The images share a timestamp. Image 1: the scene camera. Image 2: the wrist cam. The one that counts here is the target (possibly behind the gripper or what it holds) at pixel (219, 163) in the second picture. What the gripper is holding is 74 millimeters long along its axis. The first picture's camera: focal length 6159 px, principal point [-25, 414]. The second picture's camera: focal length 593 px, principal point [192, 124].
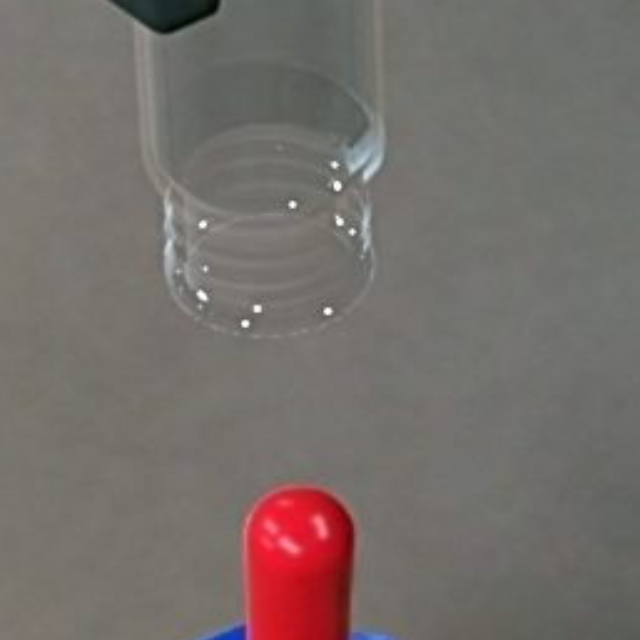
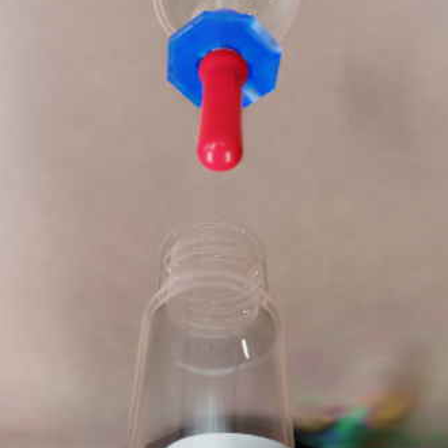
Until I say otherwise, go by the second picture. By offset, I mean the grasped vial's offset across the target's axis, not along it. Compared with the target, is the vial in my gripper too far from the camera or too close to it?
It's too close to the camera.

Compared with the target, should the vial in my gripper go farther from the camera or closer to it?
It should go farther from the camera.

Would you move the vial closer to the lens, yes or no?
No

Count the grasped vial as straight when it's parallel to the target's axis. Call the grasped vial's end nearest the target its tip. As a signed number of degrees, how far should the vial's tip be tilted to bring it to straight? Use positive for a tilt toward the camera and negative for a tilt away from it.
+7°

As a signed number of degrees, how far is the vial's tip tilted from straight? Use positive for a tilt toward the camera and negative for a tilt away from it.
-7°

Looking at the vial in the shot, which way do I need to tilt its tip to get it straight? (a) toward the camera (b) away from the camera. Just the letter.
a
